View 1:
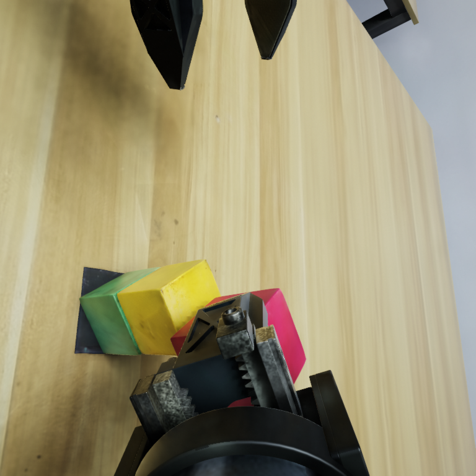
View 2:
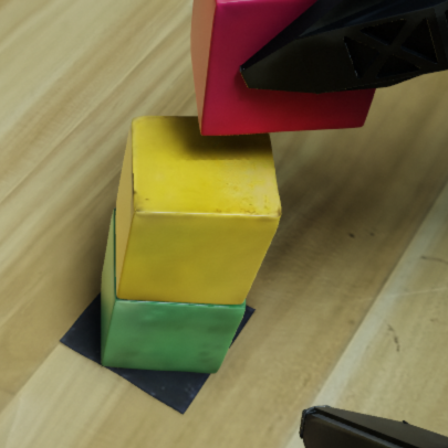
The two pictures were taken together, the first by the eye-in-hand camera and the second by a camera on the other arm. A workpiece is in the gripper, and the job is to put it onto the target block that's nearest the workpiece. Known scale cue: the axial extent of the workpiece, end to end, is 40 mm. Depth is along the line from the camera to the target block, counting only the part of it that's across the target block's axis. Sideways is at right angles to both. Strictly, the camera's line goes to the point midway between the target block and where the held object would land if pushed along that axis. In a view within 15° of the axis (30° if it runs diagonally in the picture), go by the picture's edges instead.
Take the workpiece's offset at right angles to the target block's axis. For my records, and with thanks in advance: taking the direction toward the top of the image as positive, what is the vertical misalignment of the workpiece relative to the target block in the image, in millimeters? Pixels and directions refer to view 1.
-23.0 mm
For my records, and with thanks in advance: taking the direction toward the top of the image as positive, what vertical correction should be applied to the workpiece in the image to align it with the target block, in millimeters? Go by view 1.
+23.0 mm
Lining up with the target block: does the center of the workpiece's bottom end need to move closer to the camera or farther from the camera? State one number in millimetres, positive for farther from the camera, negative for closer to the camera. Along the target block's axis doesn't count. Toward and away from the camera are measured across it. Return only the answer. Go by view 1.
+5.1
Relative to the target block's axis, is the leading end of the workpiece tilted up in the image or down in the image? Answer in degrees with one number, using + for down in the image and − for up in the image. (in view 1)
+3
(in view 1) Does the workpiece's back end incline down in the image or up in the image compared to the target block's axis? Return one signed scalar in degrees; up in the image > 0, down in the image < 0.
+3
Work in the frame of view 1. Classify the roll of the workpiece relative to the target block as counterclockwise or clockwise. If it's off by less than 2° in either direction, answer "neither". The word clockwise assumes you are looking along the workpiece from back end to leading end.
neither
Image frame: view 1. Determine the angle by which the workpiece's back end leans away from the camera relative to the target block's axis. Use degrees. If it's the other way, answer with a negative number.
+6
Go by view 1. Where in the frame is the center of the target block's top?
(198, 305)
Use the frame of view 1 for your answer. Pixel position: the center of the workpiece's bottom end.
(208, 351)
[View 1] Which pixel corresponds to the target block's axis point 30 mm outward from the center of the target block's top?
(241, 302)
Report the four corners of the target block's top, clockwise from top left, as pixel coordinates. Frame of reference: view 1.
(158, 289), (207, 257), (231, 318), (188, 358)
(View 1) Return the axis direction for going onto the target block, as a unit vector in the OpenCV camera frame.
[-0.76, 0.16, 0.63]
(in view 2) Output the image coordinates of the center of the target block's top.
(203, 162)
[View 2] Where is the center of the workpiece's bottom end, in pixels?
(270, 84)
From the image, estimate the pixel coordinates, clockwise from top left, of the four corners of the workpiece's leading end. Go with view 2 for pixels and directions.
(189, 45), (335, 33), (363, 129), (200, 138)
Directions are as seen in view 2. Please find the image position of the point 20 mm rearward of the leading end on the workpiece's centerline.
(283, 18)
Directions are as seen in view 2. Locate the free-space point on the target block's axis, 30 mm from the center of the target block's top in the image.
(229, 71)
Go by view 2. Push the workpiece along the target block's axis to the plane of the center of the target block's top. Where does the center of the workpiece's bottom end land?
(257, 121)
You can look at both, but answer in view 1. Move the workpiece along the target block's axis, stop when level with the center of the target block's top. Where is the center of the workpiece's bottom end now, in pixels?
(190, 350)
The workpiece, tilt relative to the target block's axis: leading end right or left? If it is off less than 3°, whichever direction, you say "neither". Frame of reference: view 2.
right
